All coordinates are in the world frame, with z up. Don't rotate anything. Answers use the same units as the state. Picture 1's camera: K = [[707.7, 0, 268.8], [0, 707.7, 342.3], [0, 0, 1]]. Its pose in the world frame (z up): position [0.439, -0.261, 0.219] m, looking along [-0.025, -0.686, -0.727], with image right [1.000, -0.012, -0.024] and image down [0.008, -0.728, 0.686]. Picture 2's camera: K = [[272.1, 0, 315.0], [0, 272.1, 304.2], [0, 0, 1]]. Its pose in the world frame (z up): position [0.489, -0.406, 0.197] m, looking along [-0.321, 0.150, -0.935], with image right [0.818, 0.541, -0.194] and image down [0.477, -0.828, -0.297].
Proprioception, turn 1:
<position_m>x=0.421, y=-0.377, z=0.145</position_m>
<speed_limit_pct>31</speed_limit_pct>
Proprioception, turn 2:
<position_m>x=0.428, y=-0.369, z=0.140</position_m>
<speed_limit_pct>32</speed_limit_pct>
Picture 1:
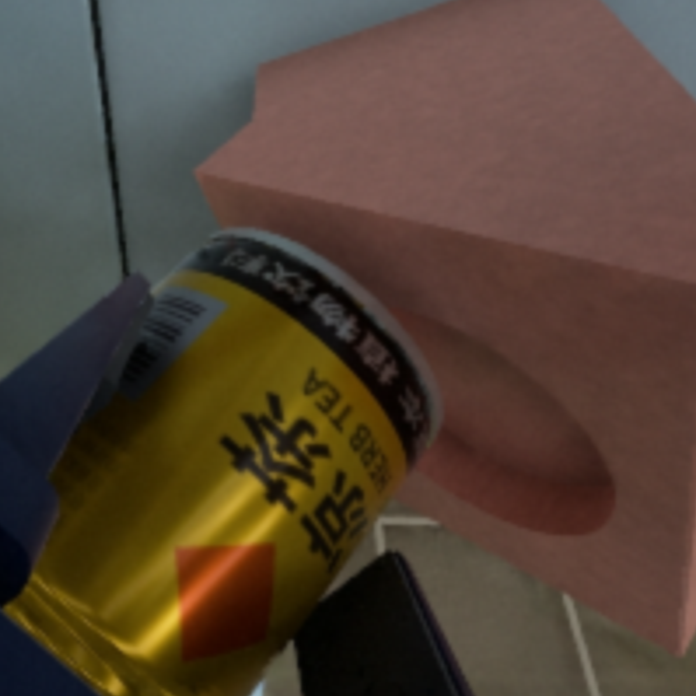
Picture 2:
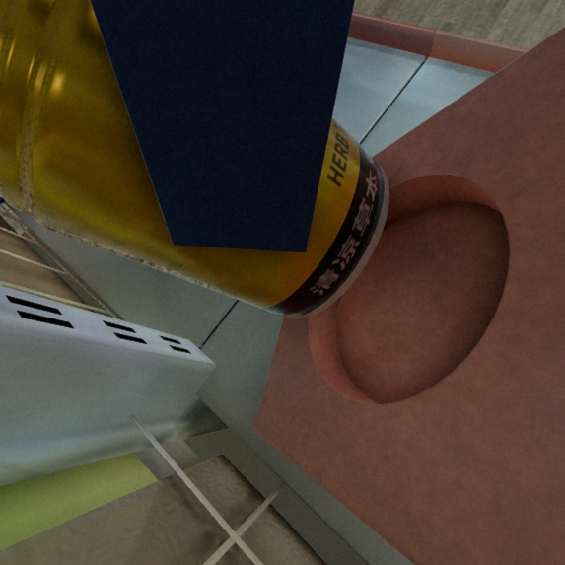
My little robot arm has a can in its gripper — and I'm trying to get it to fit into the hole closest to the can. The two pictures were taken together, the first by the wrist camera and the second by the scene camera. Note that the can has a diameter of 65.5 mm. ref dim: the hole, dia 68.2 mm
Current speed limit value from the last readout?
32%
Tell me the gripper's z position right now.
0.140 m
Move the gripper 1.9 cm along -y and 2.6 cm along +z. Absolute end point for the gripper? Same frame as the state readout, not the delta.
x=0.428, y=-0.388, z=0.166
